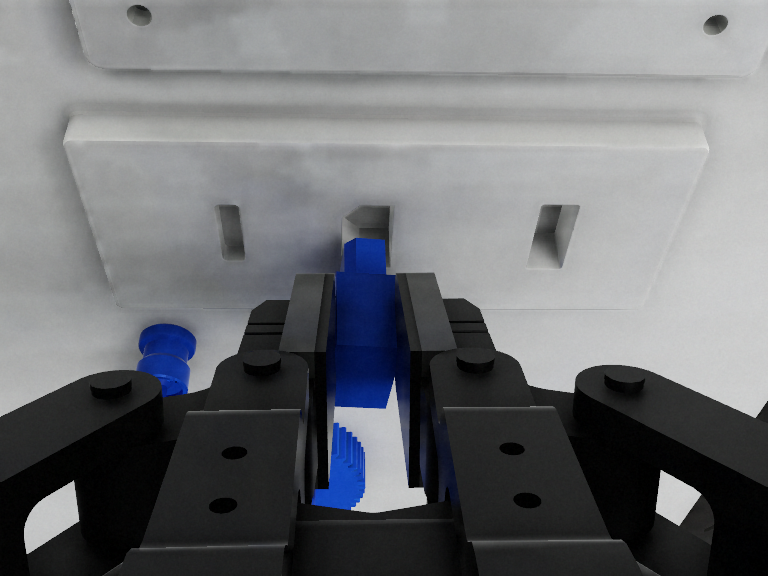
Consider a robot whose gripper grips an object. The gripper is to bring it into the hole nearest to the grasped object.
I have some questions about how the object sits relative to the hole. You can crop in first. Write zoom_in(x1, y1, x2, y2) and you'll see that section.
zoom_in(250, 180, 490, 420)
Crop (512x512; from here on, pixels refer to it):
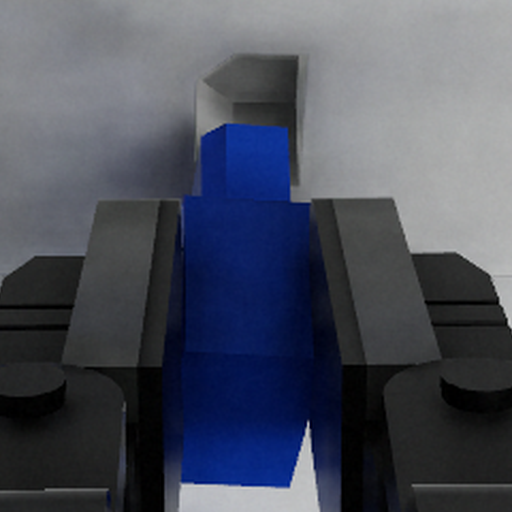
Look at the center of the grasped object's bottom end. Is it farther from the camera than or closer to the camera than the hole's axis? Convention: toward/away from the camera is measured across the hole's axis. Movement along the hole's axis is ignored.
Farther
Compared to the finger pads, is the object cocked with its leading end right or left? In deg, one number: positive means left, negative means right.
0
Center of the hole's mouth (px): (250, 123)
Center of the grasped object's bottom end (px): (235, 181)
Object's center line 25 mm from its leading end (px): (239, 406)
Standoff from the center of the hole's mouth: 4.0 mm
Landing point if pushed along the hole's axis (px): (234, 149)
